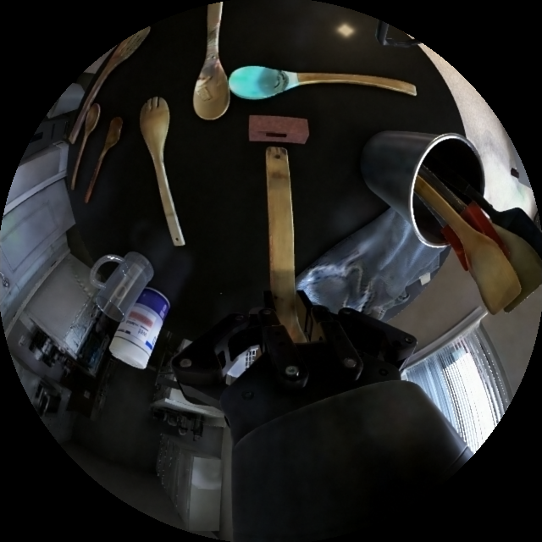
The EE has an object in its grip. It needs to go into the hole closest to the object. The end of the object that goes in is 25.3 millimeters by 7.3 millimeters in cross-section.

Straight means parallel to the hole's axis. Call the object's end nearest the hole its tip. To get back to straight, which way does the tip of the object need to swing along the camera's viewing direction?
Toward the camera
